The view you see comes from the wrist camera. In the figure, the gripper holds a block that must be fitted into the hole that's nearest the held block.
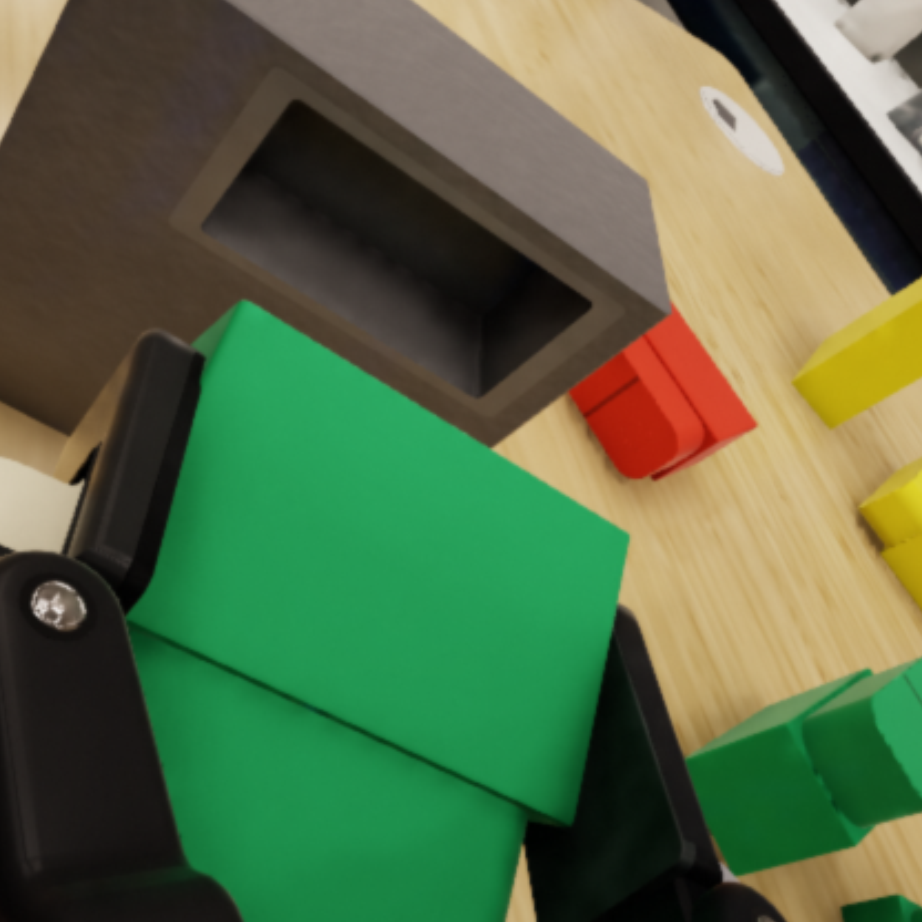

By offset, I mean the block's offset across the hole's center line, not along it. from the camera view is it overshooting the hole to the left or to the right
to the right

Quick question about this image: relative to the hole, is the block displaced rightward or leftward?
It's displaced rightward.

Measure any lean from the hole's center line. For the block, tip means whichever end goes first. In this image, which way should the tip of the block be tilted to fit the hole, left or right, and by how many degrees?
Left, 10 degrees

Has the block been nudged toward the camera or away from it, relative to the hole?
Toward it

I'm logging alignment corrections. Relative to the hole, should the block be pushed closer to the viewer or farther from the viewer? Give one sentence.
It should be pushed farther from the viewer.

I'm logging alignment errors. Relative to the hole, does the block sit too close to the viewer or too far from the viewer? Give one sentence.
It sits too close to the viewer.

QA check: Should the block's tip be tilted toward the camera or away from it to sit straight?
The tip should be tilted 17° away from the camera.

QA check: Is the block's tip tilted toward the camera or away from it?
The tip is tilted 17° toward the camera.
